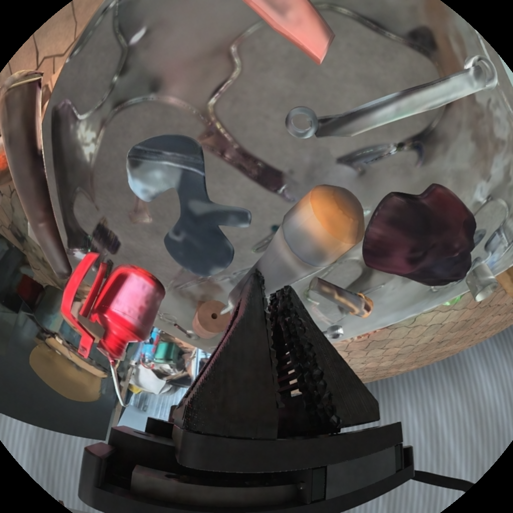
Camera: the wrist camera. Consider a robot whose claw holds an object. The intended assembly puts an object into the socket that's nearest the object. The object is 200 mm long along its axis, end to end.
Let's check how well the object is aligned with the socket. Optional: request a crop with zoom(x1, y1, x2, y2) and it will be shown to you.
zoom(180, 270, 280, 370)
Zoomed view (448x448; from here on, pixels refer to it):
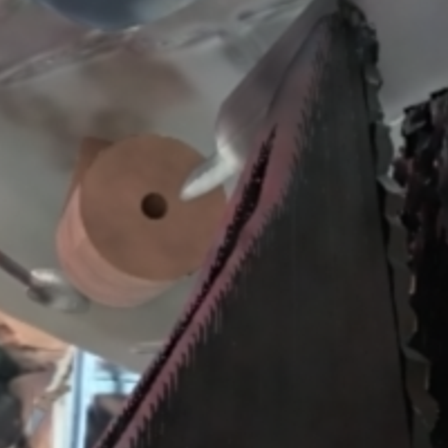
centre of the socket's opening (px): [154, 206]
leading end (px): [184, 195]
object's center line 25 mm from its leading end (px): [206, 177]
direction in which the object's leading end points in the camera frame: [-0.35, 0.40, 0.85]
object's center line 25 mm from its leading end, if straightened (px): [208, 170]
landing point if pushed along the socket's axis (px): [168, 211]
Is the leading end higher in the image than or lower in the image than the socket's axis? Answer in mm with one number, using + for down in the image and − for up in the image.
1
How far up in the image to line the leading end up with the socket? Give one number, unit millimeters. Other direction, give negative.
1
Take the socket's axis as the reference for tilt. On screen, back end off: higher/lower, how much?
Lower, 4°
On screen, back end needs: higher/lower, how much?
Higher, 4°
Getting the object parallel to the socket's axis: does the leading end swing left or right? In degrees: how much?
1° left
